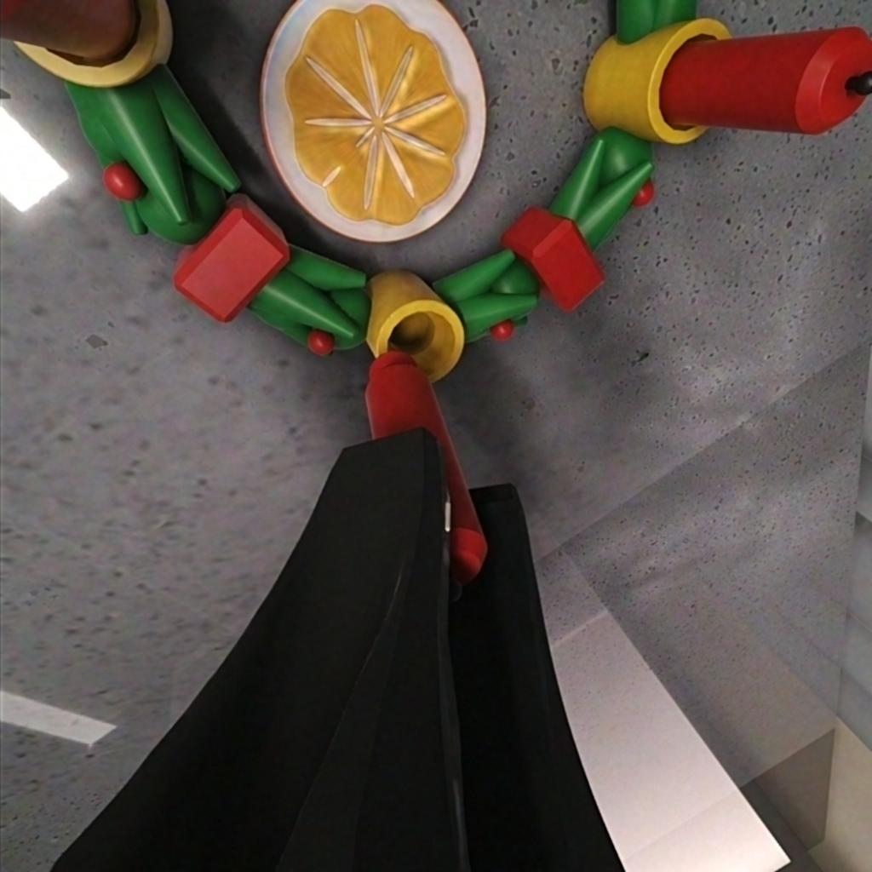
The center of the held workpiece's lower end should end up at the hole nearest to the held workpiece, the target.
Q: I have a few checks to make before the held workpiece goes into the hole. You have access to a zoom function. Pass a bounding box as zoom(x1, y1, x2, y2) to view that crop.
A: zoom(300, 260, 530, 490)
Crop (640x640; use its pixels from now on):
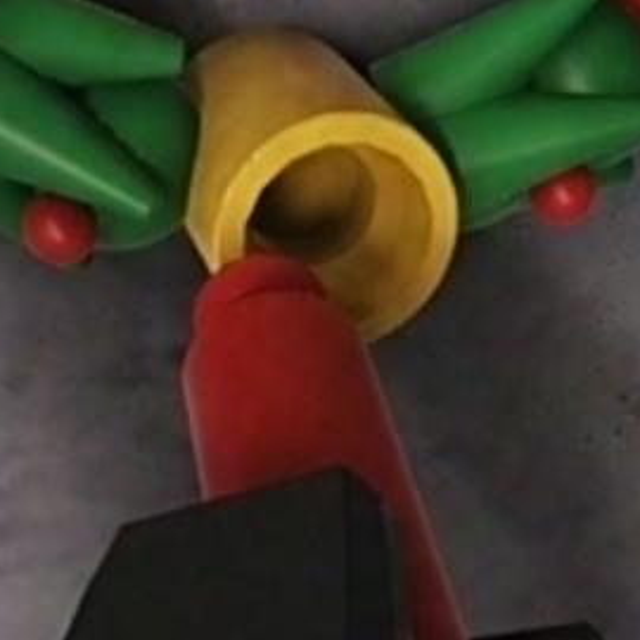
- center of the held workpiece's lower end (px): [259, 304]
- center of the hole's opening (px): [339, 238]
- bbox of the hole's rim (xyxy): [243, 143, 432, 328]
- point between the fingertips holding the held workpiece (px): [391, 586]
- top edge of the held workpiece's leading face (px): [257, 247]
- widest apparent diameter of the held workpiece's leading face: 133 px
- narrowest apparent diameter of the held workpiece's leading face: 110 px
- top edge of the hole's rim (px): [338, 142]
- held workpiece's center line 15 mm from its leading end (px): [285, 404]
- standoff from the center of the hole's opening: 4 mm
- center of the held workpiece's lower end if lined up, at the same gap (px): [352, 255]
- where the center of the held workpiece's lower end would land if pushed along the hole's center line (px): [248, 286]

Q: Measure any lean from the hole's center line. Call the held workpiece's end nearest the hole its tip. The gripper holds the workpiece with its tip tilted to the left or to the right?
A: The tip is tilted to the right.

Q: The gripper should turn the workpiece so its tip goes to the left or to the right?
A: So the tip goes to the left.

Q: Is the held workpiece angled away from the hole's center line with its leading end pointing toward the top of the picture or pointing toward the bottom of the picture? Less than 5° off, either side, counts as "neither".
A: up

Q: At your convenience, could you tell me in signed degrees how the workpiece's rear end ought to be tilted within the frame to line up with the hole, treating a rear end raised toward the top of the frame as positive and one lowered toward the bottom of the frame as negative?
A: +7°

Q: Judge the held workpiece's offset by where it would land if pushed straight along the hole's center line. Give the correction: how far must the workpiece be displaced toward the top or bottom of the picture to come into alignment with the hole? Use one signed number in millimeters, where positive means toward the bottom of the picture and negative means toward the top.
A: -4 mm

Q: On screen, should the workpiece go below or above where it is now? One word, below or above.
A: above
